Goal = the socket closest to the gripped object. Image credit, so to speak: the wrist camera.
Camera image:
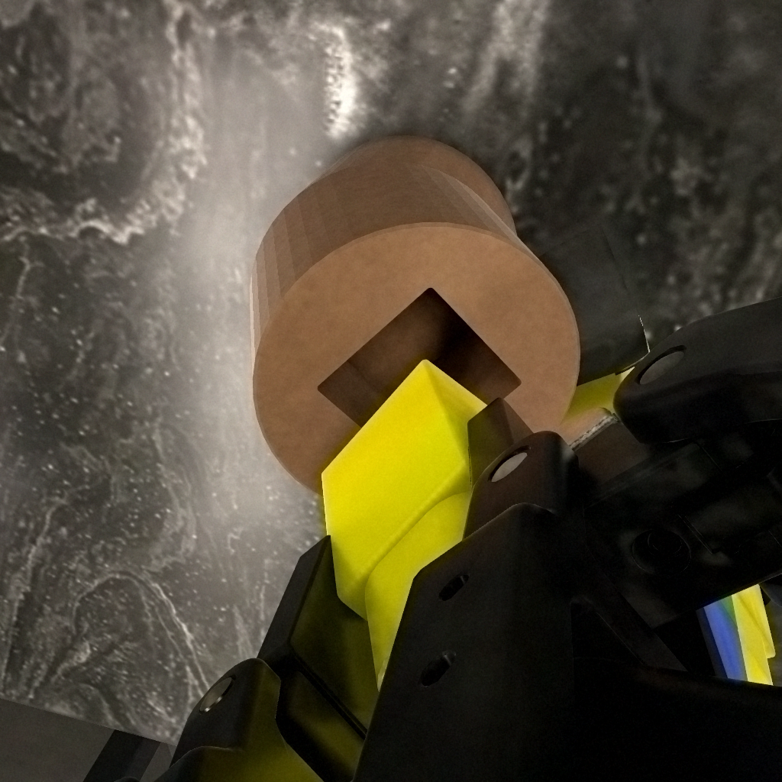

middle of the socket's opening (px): (421, 385)
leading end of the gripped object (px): (431, 459)
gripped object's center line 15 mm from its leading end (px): (445, 501)
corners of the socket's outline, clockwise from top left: (315, 388), (430, 285), (523, 382), (413, 472)
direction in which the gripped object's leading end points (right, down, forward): [-0.13, -0.42, 0.90]
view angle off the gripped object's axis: 31.7°
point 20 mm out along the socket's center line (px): (442, 435)
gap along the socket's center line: 19.4 mm
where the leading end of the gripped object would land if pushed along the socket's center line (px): (412, 409)
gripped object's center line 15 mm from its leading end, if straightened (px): (448, 506)
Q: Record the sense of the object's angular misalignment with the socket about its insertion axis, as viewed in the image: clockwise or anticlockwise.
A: anticlockwise
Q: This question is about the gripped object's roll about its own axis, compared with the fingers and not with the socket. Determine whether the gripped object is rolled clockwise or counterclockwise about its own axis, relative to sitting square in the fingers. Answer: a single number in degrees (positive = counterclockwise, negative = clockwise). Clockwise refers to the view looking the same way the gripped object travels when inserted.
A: 9.2
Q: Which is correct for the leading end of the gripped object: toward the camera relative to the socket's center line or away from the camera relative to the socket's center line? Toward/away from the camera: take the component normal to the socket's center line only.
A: away
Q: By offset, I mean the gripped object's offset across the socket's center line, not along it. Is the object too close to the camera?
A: No.
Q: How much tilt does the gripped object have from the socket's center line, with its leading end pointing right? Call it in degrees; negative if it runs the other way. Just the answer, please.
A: 0.7
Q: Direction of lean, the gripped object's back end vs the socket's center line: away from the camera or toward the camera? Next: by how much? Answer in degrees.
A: 4.9° toward
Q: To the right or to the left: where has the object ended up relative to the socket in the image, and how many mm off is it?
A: To the left, 3.7 mm
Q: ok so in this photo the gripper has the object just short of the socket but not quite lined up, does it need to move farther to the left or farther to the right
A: farther to the right
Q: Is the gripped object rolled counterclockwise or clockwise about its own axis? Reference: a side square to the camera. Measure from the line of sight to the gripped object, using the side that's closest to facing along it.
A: counterclockwise
